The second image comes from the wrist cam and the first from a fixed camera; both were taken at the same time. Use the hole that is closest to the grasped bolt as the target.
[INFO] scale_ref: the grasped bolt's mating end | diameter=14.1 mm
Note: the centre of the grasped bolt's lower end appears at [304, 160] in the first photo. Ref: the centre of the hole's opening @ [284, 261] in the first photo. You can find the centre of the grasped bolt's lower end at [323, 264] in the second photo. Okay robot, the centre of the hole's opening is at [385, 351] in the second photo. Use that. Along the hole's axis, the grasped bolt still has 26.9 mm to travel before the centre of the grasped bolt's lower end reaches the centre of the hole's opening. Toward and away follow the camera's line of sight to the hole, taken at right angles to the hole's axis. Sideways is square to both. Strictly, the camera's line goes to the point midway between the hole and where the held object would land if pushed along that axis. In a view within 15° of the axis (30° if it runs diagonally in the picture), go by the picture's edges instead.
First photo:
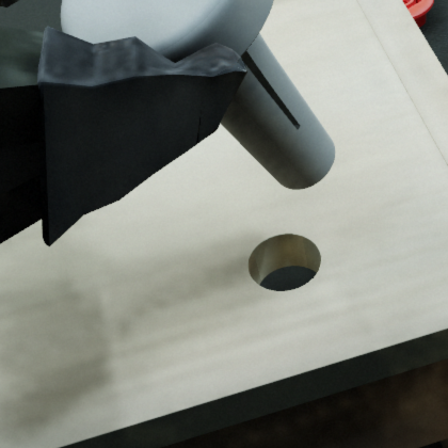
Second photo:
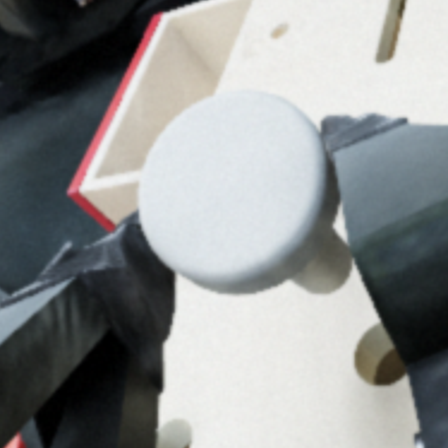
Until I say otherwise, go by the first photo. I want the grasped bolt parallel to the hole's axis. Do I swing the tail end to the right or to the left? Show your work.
Lower end at [304, 160]
30 mm back along its center line: [231, 72]
If it were straight, that would be at [284, 36]
The difference has a component of 59.0 px to the left
At about 5.75 px/mm, that's 59.0 / 5.75 = 10.3 mm
Its tail end leans asin(10.3 / 30) = 20° that way, so its lower end points to the right
Answer: Right

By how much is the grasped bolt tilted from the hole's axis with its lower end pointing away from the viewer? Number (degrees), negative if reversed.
9

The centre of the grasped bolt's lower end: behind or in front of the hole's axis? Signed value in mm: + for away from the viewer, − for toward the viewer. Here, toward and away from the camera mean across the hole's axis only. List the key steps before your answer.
The first photo: lower end at [304, 160], hole at [284, 261]
The second photo: lower end at [323, 264], hole at [385, 351]
Let g be the gap along the axis, d the offset away from the first photo's camera, and s the offset to the right in the first photo
s ≈ 8.2 mm
In the first photo it looks 19.1 mm out along the axis: 0.64 g + 0.77 d - 0.02 s = 19.1
In the second photo it looks 2.2 mm across the axis (right is positive): -0.85 d + 0.53 s = 2.2
Solving: g = 27.1 mm, d = 2.5 mm
Answer: 2.5
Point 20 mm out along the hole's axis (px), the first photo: [271, 200]
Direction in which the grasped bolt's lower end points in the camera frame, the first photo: [0.40, 0.37, 0.84]
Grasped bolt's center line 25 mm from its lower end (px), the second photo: [286, 231]
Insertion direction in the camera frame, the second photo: [0.45, 0.66, 0.60]
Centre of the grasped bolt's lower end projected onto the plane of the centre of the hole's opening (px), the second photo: [373, 323]
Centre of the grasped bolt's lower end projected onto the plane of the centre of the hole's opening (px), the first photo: [318, 246]
